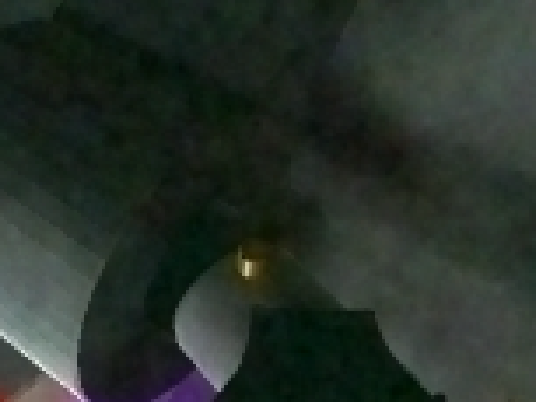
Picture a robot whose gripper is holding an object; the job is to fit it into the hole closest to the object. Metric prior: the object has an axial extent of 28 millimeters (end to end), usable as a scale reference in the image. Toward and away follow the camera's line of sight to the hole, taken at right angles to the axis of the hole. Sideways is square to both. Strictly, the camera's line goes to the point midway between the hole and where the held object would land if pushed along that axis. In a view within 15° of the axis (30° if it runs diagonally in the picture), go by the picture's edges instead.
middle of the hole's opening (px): (195, 274)
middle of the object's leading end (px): (228, 292)
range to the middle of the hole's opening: 13.2 cm
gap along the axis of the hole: 6 mm
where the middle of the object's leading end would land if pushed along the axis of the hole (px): (196, 272)

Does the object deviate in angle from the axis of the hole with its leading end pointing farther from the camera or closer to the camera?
farther

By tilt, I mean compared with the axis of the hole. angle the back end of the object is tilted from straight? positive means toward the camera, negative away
+6°

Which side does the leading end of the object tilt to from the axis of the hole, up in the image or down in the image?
up
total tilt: 16°
